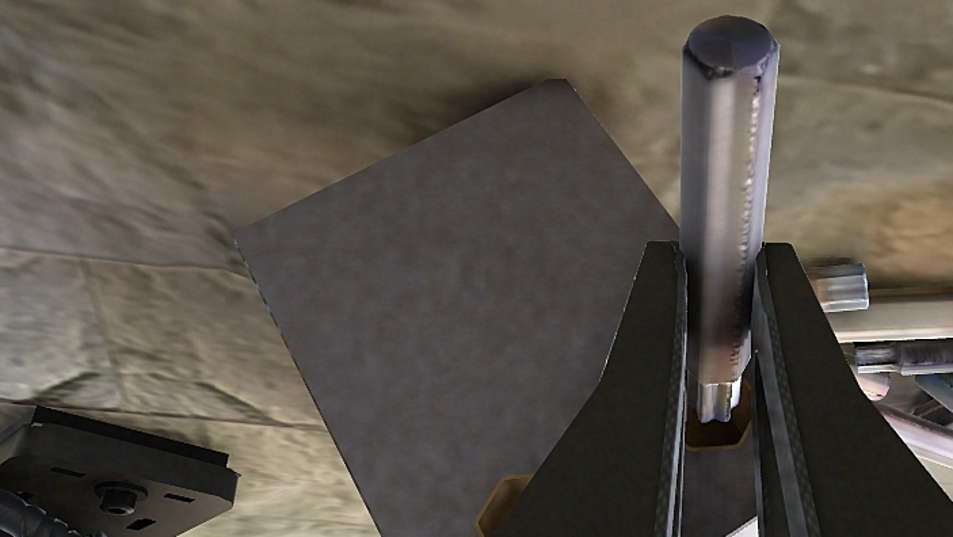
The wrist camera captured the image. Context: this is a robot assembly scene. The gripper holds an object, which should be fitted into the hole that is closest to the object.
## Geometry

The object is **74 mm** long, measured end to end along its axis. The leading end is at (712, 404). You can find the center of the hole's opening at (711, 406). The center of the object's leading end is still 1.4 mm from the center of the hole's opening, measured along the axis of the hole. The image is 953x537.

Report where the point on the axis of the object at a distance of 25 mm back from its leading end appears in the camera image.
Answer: (717, 309)
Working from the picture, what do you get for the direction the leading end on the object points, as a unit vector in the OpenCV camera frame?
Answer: [-0.01, 0.68, 0.73]
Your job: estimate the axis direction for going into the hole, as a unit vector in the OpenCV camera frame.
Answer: [0.01, 0.56, 0.83]
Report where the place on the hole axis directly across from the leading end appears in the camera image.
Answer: (711, 403)
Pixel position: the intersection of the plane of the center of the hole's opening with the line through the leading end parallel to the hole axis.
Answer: (712, 407)
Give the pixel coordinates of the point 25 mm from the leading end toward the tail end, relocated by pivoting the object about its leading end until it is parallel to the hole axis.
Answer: (715, 333)
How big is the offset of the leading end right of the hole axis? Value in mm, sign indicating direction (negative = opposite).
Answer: 0.2
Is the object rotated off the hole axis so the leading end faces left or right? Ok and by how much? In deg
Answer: 1° left
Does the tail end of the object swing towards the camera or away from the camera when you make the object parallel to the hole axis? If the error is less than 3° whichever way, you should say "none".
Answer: towards
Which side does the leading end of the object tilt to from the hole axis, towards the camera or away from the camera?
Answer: towards
